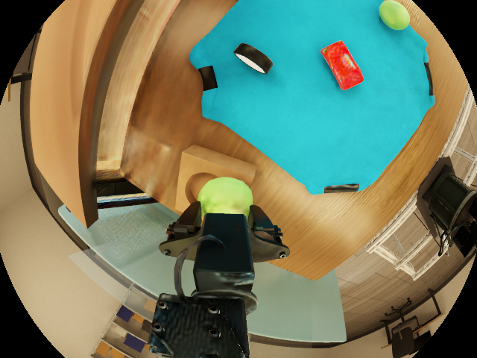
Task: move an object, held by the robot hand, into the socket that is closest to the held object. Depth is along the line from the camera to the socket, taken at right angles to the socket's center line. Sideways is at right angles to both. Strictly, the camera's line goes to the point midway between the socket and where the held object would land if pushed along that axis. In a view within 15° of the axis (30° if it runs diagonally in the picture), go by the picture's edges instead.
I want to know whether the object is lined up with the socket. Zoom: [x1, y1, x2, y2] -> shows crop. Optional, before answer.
[140, 110, 300, 270]
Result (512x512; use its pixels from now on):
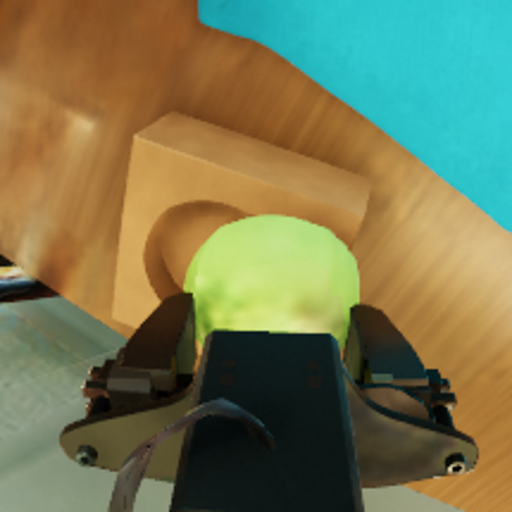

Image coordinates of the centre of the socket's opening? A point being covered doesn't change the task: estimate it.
x=216, y=276

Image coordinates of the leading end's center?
x=273, y=294

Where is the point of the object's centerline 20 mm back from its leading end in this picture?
x=273, y=328

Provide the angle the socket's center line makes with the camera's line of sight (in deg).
38 degrees

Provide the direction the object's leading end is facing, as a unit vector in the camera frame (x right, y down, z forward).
[-0.06, -0.45, 0.89]

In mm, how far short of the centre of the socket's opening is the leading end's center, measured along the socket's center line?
15.1 mm

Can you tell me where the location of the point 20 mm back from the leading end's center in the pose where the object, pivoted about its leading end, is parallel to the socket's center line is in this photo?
x=258, y=327

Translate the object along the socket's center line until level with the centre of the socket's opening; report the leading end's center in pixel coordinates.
x=283, y=272

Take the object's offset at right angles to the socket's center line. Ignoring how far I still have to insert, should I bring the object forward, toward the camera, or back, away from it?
I should bring it back.

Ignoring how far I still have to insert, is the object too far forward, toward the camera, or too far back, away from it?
It's too far forward.
